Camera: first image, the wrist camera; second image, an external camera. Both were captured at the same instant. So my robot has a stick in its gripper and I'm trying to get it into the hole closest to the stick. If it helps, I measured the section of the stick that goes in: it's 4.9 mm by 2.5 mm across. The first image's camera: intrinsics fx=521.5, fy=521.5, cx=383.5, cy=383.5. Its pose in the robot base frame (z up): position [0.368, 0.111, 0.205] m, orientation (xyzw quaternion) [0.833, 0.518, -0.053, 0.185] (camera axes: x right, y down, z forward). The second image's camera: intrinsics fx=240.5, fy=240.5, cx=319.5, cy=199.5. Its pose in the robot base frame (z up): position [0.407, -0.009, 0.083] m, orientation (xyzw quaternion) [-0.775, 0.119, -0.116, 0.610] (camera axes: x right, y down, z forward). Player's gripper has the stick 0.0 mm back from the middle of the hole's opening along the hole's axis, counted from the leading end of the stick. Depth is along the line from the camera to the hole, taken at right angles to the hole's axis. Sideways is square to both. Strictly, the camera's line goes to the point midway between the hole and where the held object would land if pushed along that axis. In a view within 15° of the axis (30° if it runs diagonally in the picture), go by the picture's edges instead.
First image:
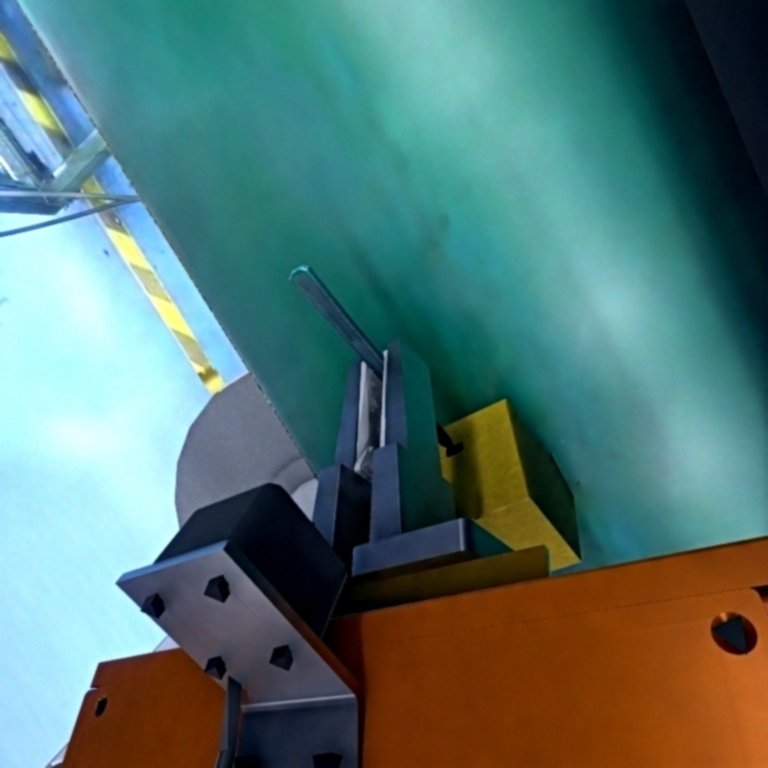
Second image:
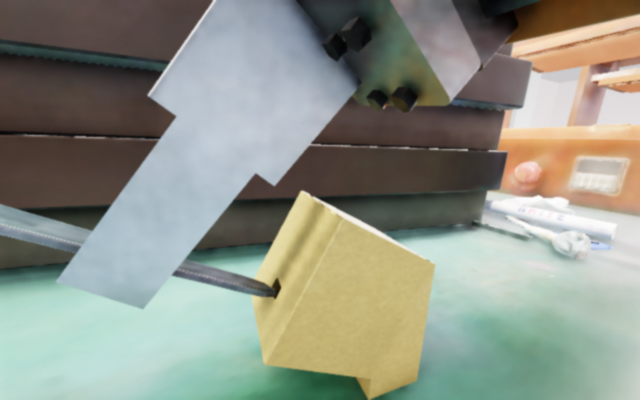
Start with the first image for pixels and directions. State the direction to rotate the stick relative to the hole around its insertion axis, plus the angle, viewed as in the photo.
counterclockwise, 14°

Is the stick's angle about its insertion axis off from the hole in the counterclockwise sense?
No.

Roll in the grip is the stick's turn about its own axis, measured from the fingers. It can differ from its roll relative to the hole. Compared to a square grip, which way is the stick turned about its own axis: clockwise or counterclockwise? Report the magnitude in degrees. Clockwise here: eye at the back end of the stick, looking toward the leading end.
Clockwise, 7 degrees

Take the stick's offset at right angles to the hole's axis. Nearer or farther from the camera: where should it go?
nearer

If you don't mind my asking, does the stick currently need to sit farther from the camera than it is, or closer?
closer

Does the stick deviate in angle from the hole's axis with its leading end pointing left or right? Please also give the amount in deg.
0 degrees

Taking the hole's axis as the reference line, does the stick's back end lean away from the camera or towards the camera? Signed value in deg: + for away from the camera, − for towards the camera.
+1

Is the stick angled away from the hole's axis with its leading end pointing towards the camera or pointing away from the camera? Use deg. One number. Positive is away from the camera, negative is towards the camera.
-1

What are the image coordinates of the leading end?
[451, 448]

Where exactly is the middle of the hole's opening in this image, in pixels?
[454, 449]

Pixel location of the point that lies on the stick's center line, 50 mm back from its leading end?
[366, 350]

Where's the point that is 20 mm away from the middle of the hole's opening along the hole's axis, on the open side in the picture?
[423, 414]

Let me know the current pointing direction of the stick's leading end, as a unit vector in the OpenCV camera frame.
[0.57, 0.65, 0.51]

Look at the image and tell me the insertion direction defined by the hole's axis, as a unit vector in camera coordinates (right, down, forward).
[0.57, 0.64, 0.52]

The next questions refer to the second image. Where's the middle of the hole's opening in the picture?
[276, 288]

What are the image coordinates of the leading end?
[274, 293]

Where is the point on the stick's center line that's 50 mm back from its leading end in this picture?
[70, 238]

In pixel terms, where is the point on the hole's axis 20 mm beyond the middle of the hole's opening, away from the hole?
[211, 269]

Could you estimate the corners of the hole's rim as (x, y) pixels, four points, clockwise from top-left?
[277, 276], [281, 288], [274, 300], [270, 288]

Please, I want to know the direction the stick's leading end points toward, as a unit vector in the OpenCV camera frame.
[0.80, 0.41, 0.43]

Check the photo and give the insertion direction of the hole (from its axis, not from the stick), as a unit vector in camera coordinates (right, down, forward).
[0.80, 0.42, 0.43]

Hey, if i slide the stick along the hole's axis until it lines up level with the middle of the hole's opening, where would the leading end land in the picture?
[274, 293]

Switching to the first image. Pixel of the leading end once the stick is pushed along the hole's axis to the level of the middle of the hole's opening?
[451, 448]

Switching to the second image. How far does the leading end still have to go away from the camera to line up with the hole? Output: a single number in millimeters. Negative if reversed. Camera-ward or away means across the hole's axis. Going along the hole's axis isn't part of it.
0

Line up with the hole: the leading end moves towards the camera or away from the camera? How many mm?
0 mm
